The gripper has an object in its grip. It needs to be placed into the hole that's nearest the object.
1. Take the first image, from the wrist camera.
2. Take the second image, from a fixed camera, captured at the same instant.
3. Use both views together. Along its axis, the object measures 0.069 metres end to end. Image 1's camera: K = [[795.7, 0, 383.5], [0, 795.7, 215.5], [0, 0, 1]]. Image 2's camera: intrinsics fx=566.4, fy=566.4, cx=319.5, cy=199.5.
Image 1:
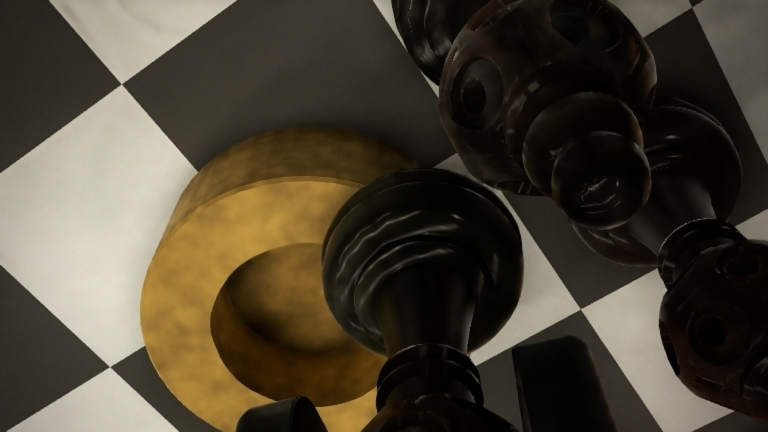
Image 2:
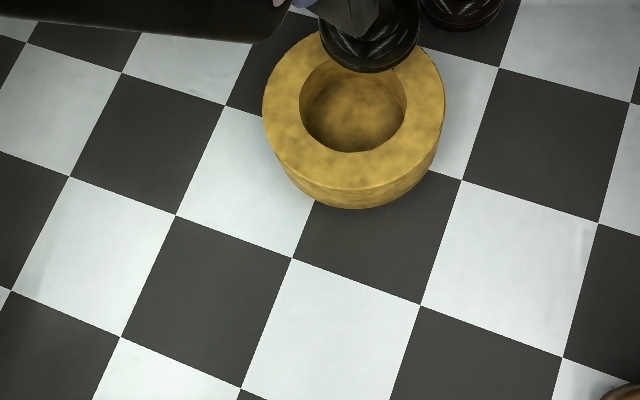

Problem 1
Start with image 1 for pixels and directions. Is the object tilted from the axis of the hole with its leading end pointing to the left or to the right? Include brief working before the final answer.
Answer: Leading end at (422, 253)
30 mm back along its center line: (433, 407)
If it were straight, that would be at (442, 392)
The difference has a component of 8.1 px to the left
At about 9.03 px/mm, that's 8.1 / 9.03 = 0.9 mm
Its rear end leans asin(0.9 / 30) = 2° that way, so its leading end points to the right
=> right
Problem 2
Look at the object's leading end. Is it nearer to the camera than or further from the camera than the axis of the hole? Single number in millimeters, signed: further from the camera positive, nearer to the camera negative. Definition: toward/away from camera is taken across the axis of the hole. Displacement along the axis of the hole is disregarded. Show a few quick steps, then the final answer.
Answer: Image 1: leading end at (422, 253), hole at (310, 330)
Image 2: leading end at (369, 28), hole at (352, 102)
Let g be the gap along the axis, d the offset away from image 1's camera, and s the offset to the right in image 1
s ≈ 16.8 mm
In image 1 it looks -12.0 mm out along the axis: 0.59 g + 0.8 d - 0.09 s = -12.0
In image 2 it looks 19.8 mm out along the axis: 0.45 g - 0.78 d + 0.44 s = 19.8
Solving: g = 2.1 mm, d = -14.7 mm
=> -14.7
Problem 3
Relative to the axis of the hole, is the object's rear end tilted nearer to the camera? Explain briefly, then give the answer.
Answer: If it were straight, the object would be seen about 31° from end-on
It's seen about 35° from end-on
Its rear end leans 35 - 31 = 4° further from the camera, so its leading end points nearer to the camera
=> no
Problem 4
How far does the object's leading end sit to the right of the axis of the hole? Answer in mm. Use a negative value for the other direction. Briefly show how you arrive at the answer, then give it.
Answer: Leading end at (422, 253), hole at (310, 330)
Gap along the axis ≈ 2.1 mm
Pushed straight in, it lands at (421, 245)
Its miss has a component of 112.7 px to the right
Scale that way ≈ 6.69 px/mm
Offset = 112.7 / 6.69 = 16.8 mm
=> +16.8
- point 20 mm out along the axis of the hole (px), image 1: (302, 420)
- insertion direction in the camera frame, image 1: [-0.03, -0.47, 0.88]
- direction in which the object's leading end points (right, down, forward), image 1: [0.00, -0.53, 0.85]
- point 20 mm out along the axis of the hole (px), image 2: (347, 65)
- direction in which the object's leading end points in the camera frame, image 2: [0.09, 0.21, 0.97]
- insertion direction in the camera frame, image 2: [0.11, 0.28, 0.95]
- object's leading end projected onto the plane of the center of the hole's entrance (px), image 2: (369, 33)
